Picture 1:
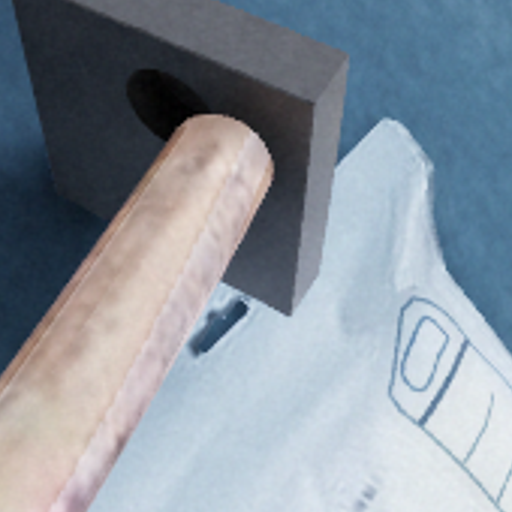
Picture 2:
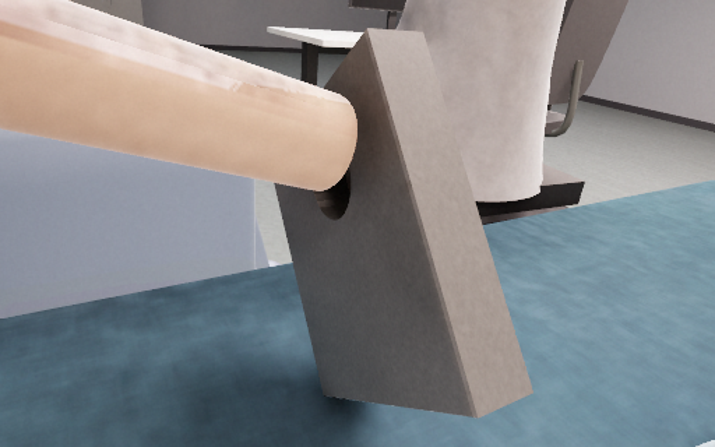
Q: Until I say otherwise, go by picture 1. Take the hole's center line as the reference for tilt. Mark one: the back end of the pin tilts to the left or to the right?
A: right

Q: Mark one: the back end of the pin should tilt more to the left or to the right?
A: left

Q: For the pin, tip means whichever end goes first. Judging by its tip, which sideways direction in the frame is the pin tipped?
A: Left

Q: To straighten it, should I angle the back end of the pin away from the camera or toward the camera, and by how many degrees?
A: Away from the camera, 16 degrees

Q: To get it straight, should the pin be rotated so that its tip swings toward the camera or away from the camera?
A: Toward the camera

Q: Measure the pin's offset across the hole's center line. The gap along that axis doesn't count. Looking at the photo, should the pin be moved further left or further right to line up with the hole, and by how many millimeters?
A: Further left, 16.5 mm

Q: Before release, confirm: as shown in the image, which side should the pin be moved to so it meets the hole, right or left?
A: Left

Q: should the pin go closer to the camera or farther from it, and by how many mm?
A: farther from the camera, 10.2 mm
